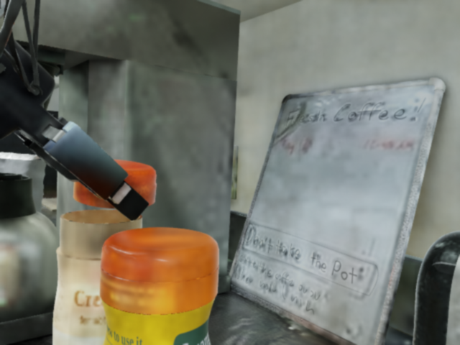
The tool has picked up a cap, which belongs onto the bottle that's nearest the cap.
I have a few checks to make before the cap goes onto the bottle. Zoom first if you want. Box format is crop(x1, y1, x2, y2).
crop(20, 150, 190, 320)
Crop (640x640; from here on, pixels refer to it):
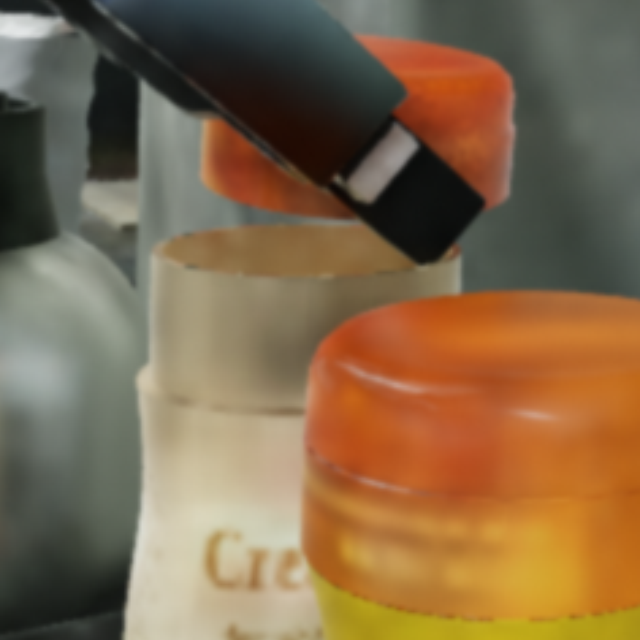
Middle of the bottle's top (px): (311, 247)
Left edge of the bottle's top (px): (150, 247)
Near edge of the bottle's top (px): (307, 277)
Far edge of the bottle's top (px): (314, 223)
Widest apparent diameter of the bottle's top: 305 px
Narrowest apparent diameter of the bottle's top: 53 px
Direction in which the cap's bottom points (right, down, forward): [-0.12, 0.98, 0.15]
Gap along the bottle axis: 12.4 mm
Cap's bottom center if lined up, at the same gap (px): (313, 195)
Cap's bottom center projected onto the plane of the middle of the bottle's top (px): (357, 230)
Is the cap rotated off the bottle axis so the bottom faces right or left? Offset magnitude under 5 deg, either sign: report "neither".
neither
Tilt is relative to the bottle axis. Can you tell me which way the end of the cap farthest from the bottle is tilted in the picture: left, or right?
Right
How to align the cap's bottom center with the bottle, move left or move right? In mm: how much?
Left, 10.6 mm
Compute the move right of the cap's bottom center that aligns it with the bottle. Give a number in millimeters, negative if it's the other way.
-10.6
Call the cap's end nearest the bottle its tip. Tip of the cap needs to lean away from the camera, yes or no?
No
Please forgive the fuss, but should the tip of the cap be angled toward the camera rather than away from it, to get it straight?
Yes
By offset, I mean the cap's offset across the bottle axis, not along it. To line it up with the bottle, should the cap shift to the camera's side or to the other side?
the camera's side
